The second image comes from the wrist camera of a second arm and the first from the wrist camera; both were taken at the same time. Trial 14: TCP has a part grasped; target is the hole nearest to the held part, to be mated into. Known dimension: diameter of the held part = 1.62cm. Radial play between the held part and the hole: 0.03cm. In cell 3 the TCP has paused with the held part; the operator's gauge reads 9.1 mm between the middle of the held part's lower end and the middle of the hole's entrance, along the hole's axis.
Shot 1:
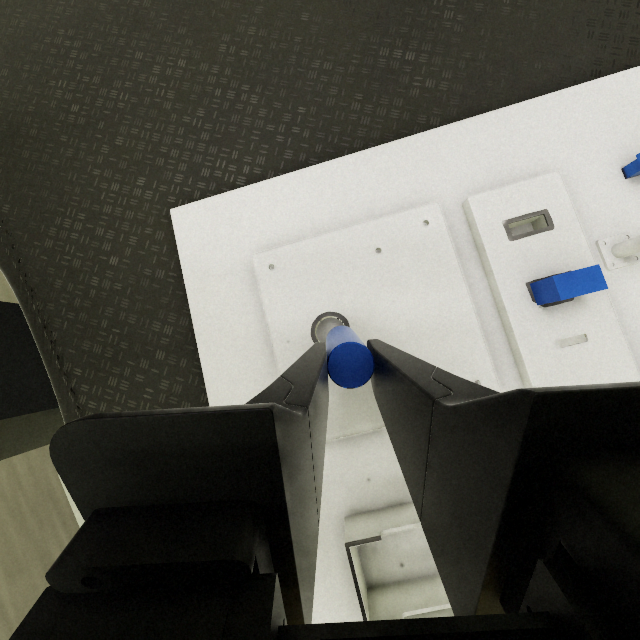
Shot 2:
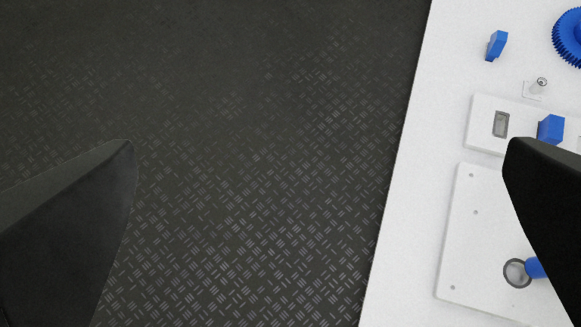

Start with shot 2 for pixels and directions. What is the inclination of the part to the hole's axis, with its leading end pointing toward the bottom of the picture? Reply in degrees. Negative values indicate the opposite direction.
-5
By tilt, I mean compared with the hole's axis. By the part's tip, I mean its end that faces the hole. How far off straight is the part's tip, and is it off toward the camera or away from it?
11°, toward the camera
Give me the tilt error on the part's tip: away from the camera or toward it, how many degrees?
Toward the camera, 11°
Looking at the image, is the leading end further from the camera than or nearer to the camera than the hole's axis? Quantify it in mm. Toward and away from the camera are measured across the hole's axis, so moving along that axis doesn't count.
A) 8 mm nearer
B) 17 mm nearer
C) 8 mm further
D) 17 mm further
C
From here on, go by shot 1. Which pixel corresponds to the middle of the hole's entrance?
(330, 331)
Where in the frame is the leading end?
(341, 340)
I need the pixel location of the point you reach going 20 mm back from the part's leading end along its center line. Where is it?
(344, 348)
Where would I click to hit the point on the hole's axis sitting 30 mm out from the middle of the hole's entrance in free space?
(326, 327)
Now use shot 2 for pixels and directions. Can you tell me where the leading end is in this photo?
(533, 268)
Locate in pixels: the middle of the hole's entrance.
(517, 273)
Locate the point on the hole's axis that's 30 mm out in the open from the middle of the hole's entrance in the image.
(537, 267)
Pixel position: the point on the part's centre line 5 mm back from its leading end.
(538, 267)
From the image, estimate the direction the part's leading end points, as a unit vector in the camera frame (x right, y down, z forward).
[-0.21, 0.30, 0.93]
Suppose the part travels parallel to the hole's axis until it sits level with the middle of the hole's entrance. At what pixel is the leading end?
(527, 269)
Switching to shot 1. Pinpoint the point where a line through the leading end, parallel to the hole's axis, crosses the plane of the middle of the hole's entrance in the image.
(341, 341)
